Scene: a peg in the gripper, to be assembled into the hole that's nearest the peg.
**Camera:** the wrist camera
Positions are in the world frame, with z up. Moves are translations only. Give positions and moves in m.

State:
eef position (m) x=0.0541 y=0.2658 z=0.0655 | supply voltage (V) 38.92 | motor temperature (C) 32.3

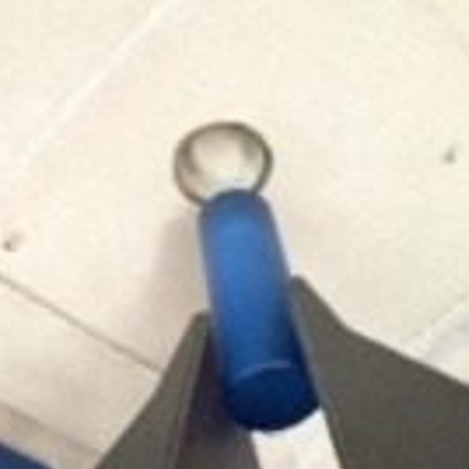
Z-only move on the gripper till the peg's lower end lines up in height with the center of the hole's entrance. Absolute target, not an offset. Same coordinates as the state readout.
x=0.0541 y=0.2658 z=0.0467
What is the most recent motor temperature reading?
32.3 C
